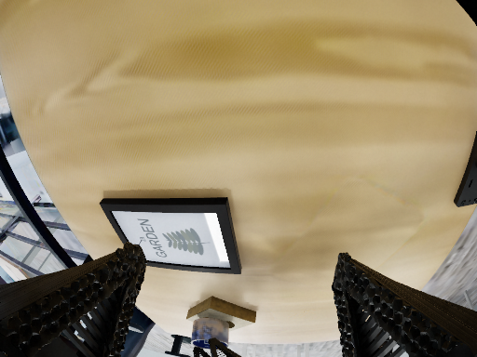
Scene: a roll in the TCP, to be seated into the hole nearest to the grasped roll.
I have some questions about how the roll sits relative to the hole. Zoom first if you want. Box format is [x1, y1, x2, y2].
[150, 257, 250, 357]
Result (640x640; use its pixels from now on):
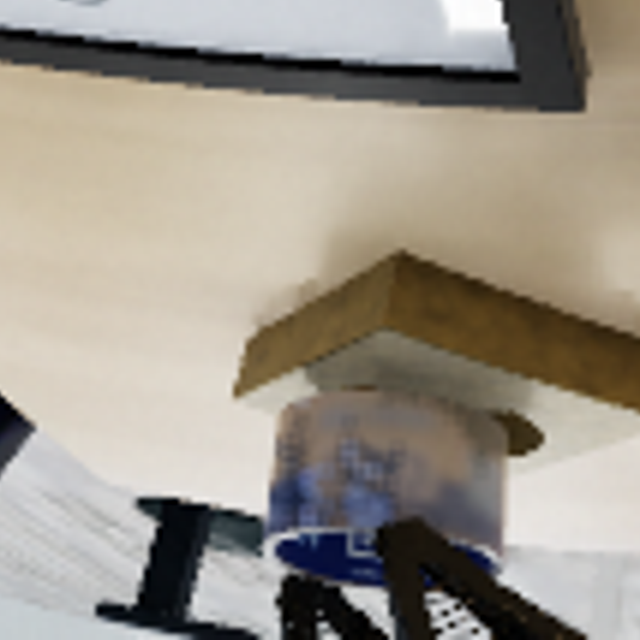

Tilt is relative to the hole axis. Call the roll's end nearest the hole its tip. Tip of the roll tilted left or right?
Left

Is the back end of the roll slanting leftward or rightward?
It slants rightward.

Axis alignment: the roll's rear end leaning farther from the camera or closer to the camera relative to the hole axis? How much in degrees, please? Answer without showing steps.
closer, 5°

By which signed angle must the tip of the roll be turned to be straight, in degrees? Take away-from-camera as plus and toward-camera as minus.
-5°

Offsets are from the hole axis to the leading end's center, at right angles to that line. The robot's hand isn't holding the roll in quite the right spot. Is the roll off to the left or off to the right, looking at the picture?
It's off to the left.

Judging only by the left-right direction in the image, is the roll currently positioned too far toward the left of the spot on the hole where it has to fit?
Yes

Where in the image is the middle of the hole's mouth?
(434, 425)

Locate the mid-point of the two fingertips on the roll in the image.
(343, 549)

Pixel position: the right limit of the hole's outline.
(544, 443)

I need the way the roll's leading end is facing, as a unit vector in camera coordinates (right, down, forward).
[-0.01, -0.50, 0.87]

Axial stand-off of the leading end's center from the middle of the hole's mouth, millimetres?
Hard to tell at this size: probably 0 to 50 mm. A closer look would settle it.

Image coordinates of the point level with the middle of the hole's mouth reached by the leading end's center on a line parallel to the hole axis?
(398, 401)
